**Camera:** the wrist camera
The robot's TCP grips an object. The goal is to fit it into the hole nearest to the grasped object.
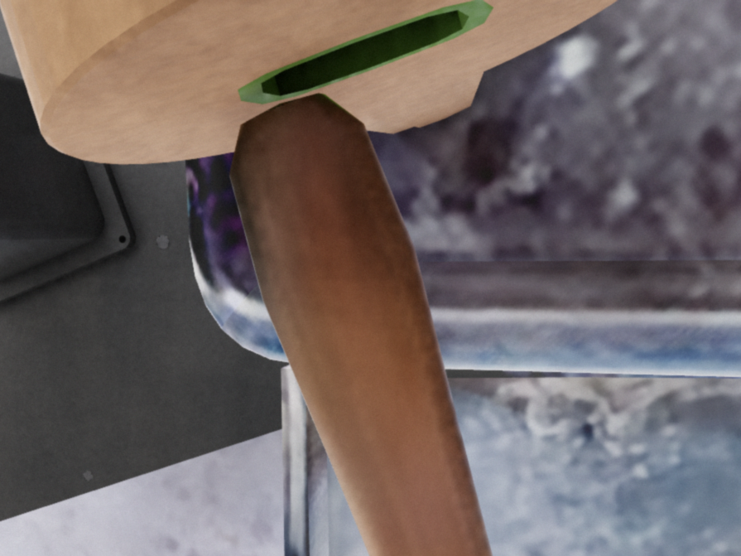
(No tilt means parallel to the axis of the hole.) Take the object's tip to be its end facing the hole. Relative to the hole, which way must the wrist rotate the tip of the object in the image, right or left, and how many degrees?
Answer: Right, 2 degrees

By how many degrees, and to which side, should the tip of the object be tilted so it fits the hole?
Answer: 2° to the right

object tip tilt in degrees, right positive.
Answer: -2

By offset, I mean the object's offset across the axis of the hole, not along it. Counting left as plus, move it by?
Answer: -11.2 mm

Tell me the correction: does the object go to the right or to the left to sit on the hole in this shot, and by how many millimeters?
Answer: To the right, 11.2 millimeters
